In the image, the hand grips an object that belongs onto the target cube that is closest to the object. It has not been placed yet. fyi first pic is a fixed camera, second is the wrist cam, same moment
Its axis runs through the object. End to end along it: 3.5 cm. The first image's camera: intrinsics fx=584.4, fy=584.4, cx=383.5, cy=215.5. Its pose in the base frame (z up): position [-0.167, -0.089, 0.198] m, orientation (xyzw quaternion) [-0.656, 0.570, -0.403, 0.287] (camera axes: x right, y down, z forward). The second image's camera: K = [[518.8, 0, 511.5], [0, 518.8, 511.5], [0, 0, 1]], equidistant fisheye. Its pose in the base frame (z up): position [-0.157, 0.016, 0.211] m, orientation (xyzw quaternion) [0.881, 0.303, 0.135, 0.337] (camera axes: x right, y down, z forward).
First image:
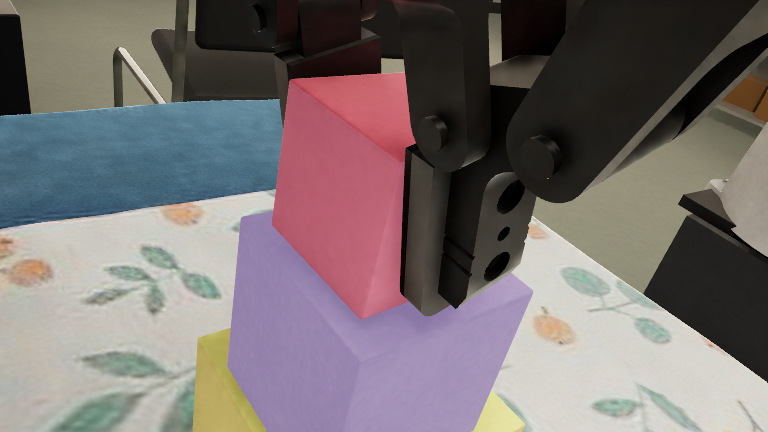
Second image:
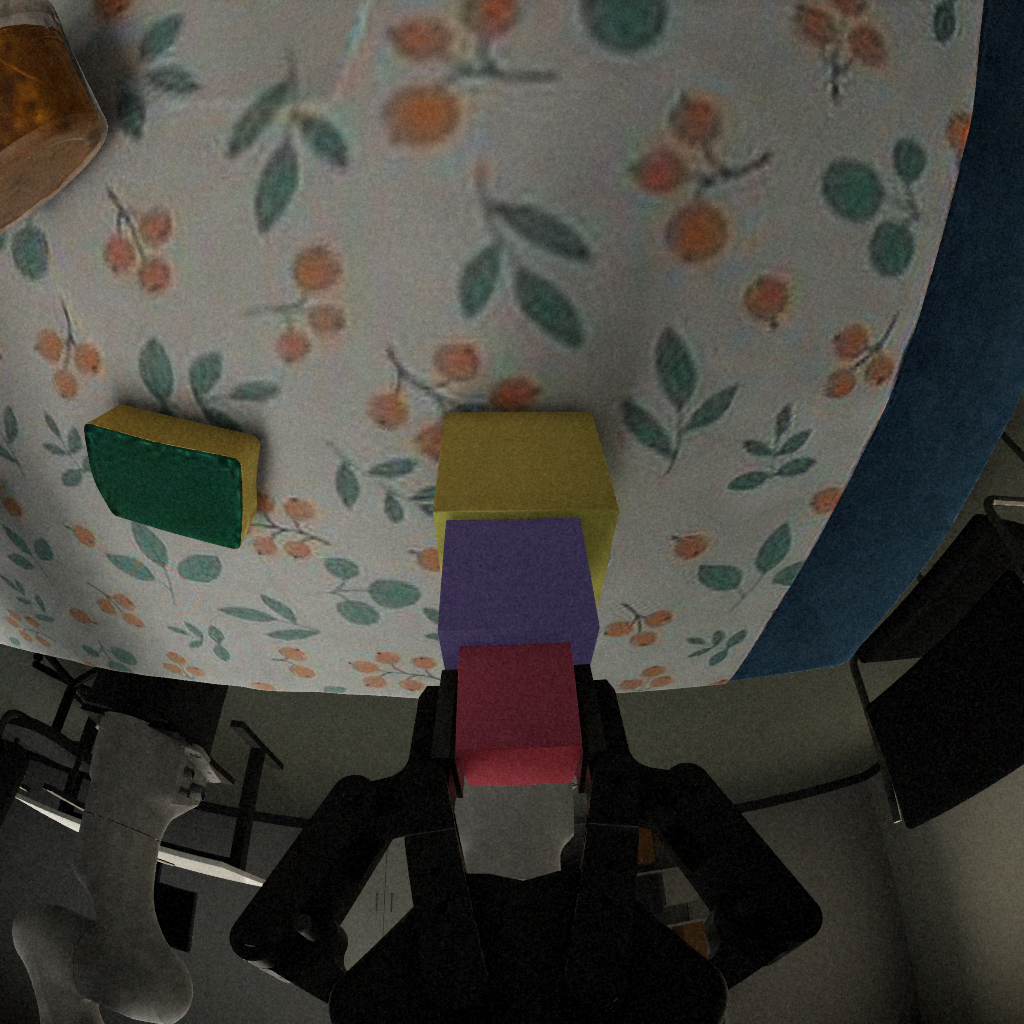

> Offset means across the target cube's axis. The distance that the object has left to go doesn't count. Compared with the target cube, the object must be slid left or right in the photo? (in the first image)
Right
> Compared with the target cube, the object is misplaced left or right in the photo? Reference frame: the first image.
Left
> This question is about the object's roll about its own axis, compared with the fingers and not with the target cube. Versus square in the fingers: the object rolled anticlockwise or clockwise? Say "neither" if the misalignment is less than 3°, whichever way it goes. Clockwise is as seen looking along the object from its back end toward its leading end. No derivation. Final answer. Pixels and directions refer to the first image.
neither
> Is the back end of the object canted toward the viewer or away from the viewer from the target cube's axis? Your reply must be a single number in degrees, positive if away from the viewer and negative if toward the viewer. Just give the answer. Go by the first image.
0
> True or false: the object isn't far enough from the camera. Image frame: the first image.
True
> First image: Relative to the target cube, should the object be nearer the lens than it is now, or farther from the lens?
Farther
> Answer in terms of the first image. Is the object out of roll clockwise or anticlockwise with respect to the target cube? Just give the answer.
Anticlockwise
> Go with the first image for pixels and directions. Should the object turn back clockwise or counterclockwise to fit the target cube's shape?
clockwise
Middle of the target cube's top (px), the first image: (386, 253)
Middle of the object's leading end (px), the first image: (376, 249)
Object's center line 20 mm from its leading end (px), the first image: (395, 172)
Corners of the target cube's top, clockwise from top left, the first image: (238, 215), (404, 184), (536, 291), (359, 361)
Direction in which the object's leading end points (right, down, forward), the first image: [-0.20, 0.83, 0.52]
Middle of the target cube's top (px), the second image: (517, 671)
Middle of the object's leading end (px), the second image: (516, 671)
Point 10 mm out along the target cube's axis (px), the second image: (519, 697)
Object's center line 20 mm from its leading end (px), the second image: (518, 725)
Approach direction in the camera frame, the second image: [-0.03, -0.68, 0.74]
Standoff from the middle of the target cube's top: 0.26 cm
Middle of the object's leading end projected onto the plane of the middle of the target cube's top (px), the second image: (515, 665)
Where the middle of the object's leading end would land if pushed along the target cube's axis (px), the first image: (373, 259)
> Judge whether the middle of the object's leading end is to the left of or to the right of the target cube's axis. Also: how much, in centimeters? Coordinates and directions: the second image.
Left, 0.06 cm
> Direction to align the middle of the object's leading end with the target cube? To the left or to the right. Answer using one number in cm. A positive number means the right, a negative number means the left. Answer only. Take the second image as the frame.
+0.06
